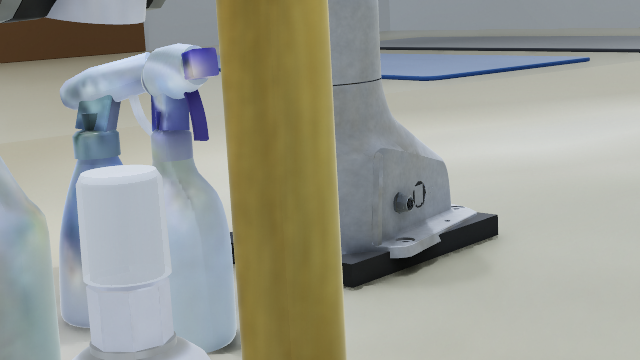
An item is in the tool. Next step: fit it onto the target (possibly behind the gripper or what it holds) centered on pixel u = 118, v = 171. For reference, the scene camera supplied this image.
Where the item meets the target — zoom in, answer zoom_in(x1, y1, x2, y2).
zoom_in(0, 0, 300, 300)
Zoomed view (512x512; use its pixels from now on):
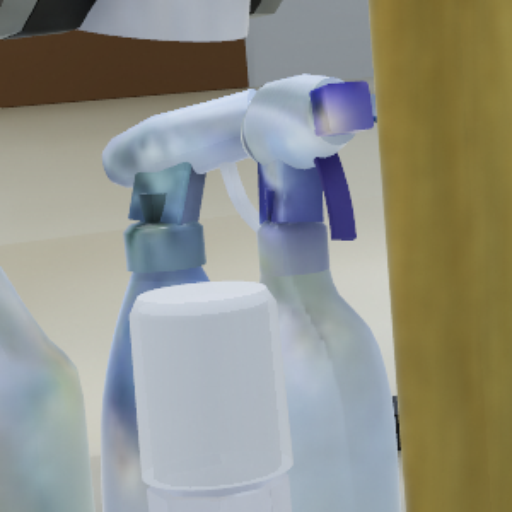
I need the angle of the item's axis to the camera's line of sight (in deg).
82.3
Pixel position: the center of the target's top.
(201,291)
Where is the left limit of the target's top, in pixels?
(131,298)
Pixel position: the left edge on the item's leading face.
(46,16)
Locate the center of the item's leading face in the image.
(148,25)
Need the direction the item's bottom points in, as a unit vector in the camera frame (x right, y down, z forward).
[-0.11, 0.96, 0.27]
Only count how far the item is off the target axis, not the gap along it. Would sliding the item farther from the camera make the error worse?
No
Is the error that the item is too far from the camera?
No
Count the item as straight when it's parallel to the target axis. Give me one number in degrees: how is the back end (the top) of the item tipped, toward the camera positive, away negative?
+7.6°
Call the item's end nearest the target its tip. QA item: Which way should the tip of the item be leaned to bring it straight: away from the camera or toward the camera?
The tip should be leaned 7.6° toward the camera.
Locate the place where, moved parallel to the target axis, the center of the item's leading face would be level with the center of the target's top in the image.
(175,306)
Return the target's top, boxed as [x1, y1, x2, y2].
[132, 280, 270, 304]
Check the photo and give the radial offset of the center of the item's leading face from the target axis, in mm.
9.7
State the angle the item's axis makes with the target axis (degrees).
11.2
